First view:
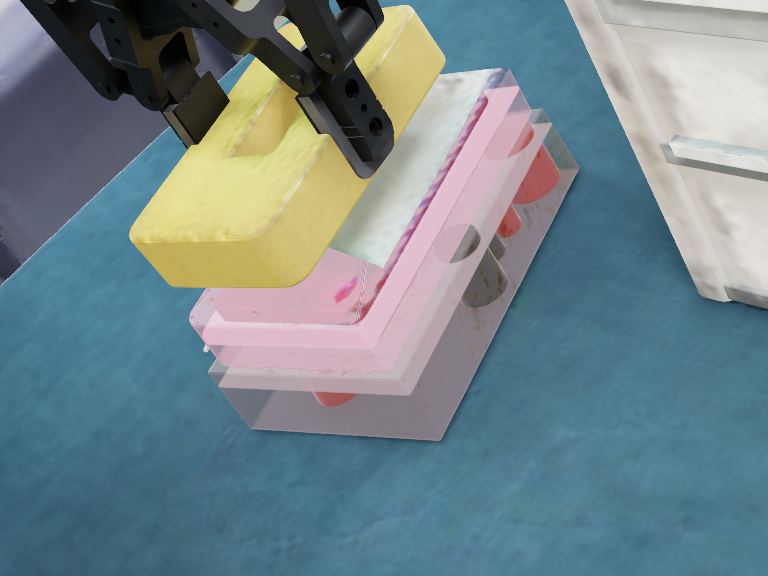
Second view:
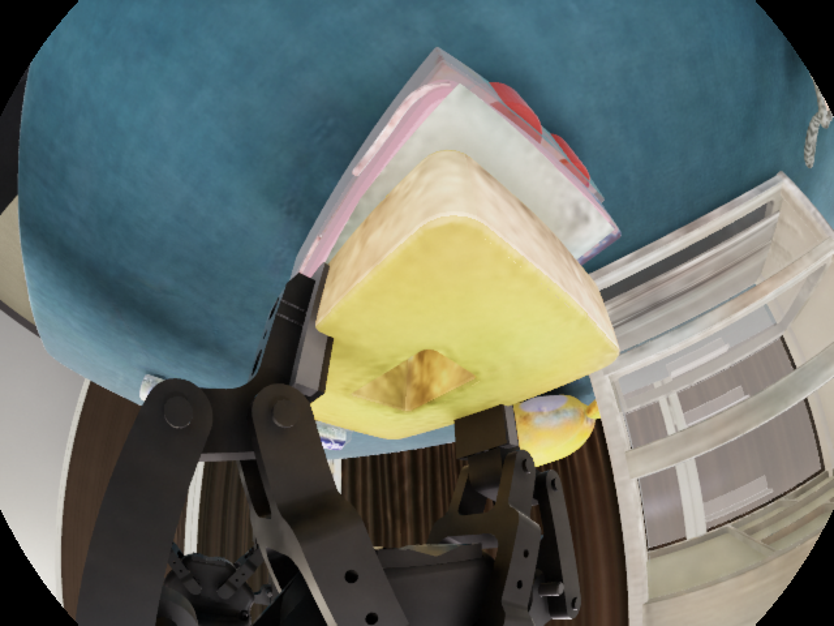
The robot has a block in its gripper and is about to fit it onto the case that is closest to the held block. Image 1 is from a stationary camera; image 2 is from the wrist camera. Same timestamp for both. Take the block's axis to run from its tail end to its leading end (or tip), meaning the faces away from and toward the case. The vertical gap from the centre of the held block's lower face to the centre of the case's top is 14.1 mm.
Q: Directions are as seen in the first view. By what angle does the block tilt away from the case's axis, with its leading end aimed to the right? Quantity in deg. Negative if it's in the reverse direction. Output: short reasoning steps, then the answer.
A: Leading end at (309, 171)
20 mm back along its center line: (277, 130)
If it were straight, that would be at (281, 128)
The difference has a component of 4.0 px to the left
At about 2.93 px/mm, that's 4.0 / 2.93 = 1.4 mm
Its tail end leans asin(1.4 / 20) = 4° that way, so its leading end points to the right
So: +4
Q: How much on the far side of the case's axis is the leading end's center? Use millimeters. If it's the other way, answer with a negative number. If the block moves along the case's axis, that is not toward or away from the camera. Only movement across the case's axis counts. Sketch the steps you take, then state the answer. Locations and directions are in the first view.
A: The first view: leading end at (309, 171), case at (346, 192)
The second view: leading end at (409, 322), case at (428, 291)
Let g be the gap along the axis, d the offset away from the first view's camera, and s the offset to the right in the first view
s ≈ -6.9 mm
In the first view it looks 13.3 mm out along the axis: 0.85 g + 0.52 d = 13.3
In the second view it looks 9.9 mm out along the axis: 0.77 g - 0.63 d - 0.09 s = 9.9
Solving: g = 14.1 mm, d = 2.5 mm
So: +2.5
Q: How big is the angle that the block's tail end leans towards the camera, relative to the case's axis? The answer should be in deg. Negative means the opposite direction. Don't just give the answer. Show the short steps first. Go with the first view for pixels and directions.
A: Leading end at (309, 171)
20 mm back along its center line: (277, 130)
If it were straight, that would be at (281, 128)
The difference has a component of 1.0 px further from the camera
At about 1.41 px/mm, that's 1.0 / 1.41 = 0.7 mm
Its tail end leans asin(0.7 / 20) = 2° that way, so its leading end points nearer to the camera
So: -2
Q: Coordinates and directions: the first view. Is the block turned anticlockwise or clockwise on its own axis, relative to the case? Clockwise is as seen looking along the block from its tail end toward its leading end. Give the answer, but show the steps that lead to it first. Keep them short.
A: Across its leading end, its midline runs from (229, 289) to (382, 62)
Matched to the case, that would run from (237, 289) to (374, 64)
So it's rolled about 4° clockwise
So: Clockwise
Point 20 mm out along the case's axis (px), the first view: (320, 151)
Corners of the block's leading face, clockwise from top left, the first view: (315, 71), (455, 54), (302, 290), (161, 289)
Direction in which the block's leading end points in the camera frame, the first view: [0.51, 0.67, 0.54]
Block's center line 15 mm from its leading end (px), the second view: (407, 362)
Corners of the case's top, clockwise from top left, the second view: (454, 74), (624, 237), (417, 376), (277, 336)
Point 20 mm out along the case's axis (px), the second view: (432, 338)
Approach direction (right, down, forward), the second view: [-0.04, -0.81, 0.58]
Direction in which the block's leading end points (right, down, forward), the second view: [0.04, -0.80, 0.60]
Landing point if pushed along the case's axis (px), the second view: (408, 290)
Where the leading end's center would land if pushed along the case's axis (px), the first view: (328, 200)
